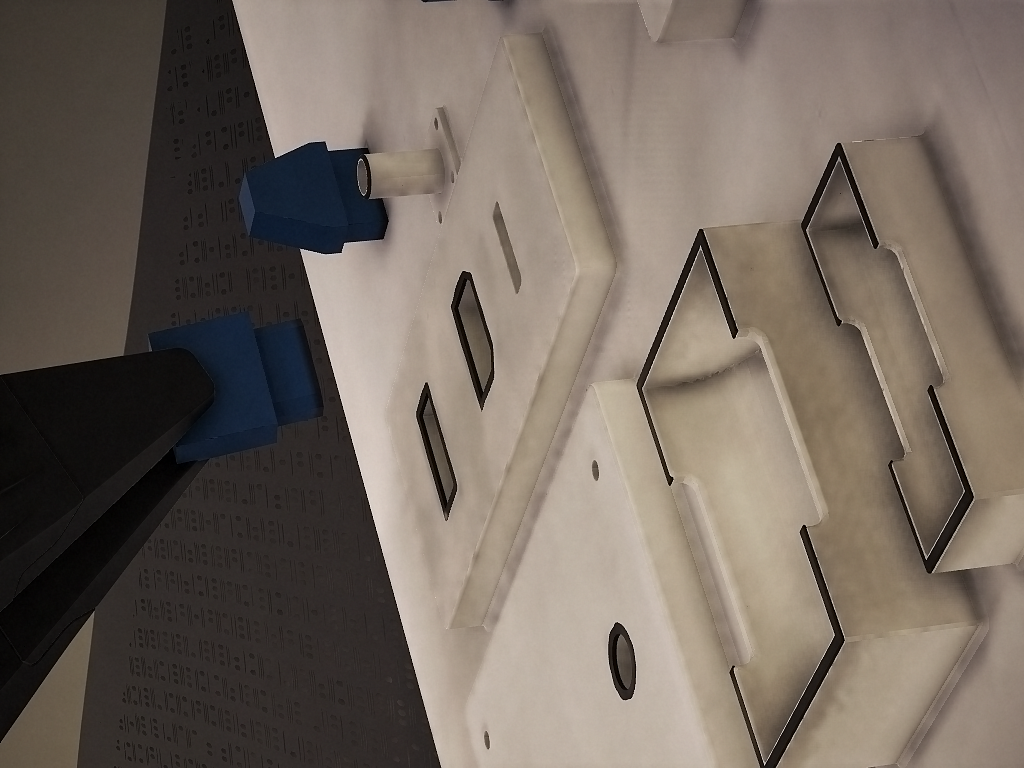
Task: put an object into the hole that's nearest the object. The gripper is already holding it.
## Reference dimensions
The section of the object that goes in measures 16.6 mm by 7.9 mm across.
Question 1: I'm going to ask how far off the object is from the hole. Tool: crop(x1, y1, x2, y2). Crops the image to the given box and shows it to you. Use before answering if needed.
crop(190, 130, 640, 580)
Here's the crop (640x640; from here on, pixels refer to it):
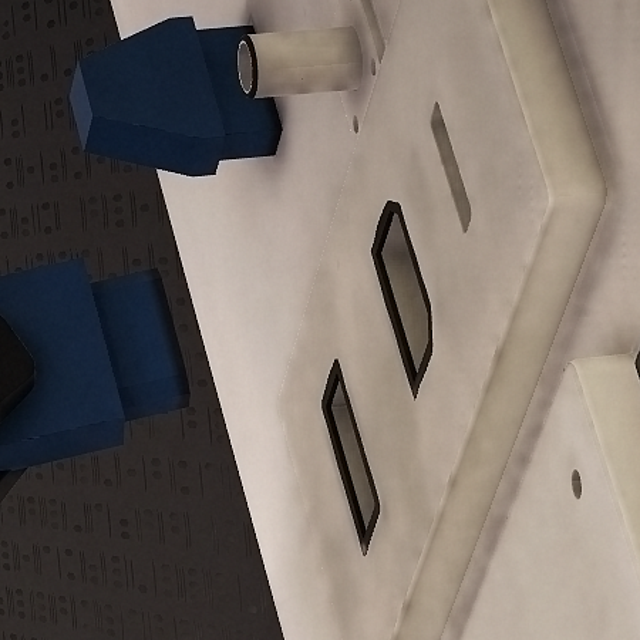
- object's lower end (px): (173, 334)
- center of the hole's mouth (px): (403, 291)
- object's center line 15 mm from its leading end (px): (54, 362)
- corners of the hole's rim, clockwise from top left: (393, 198), (432, 329), (414, 383), (375, 253)
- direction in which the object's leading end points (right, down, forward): [0.96, -0.23, 0.15]
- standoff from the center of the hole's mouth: 29.1 mm
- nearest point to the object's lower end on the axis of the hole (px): (176, 313)
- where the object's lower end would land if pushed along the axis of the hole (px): (399, 312)
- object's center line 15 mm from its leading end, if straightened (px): (54, 346)

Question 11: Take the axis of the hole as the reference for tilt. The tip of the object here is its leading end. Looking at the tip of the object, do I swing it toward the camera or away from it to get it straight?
Away

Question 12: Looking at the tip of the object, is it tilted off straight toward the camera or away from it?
Toward

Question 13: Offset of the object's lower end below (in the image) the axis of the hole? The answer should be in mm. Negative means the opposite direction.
2.5

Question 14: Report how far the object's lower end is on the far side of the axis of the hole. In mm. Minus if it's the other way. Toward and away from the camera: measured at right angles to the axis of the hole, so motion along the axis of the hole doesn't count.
2.8

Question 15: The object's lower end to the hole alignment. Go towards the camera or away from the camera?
towards

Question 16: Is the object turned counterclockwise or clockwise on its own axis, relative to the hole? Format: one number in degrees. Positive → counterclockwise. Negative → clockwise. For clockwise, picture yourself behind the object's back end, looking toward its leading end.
-15

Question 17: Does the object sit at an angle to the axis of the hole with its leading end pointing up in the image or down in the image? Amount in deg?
up, 7 degrees

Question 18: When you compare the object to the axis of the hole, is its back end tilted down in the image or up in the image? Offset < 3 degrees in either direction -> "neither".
down
